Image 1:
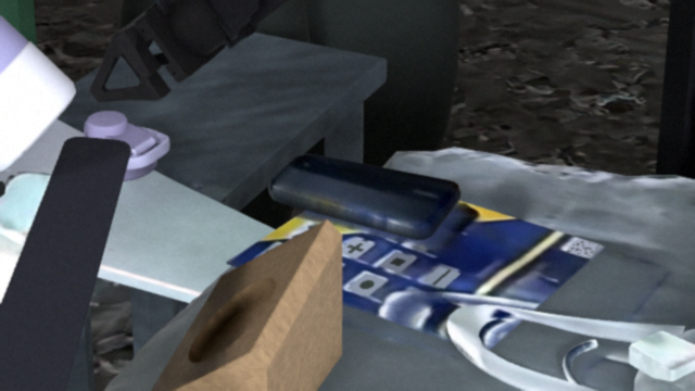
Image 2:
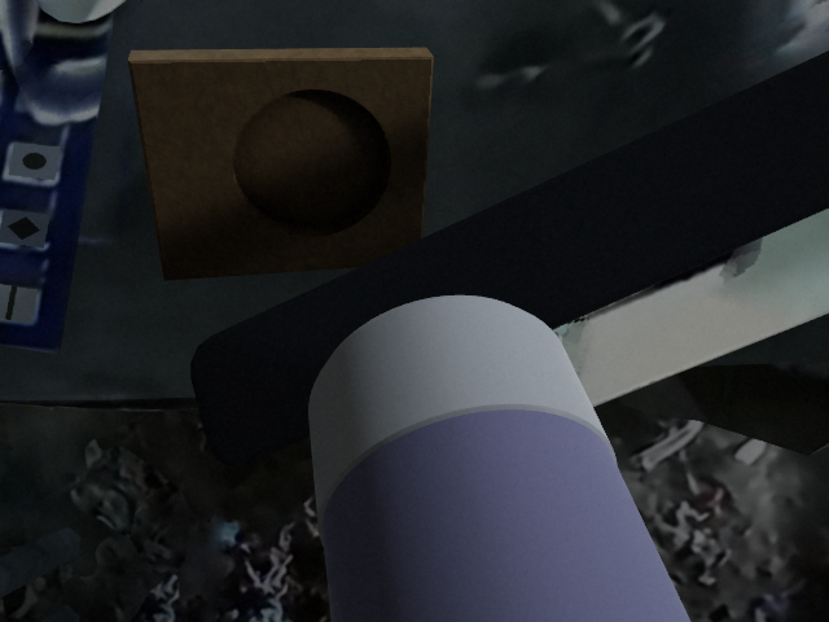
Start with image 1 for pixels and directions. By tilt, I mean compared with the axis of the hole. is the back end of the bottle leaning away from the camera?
yes
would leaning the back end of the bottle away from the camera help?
no
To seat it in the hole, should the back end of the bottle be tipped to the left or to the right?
right
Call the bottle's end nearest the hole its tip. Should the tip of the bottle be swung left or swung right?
It should be swung left.
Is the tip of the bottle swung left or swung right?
It's swung right.
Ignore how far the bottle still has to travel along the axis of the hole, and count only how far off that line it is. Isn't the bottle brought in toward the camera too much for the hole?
Yes
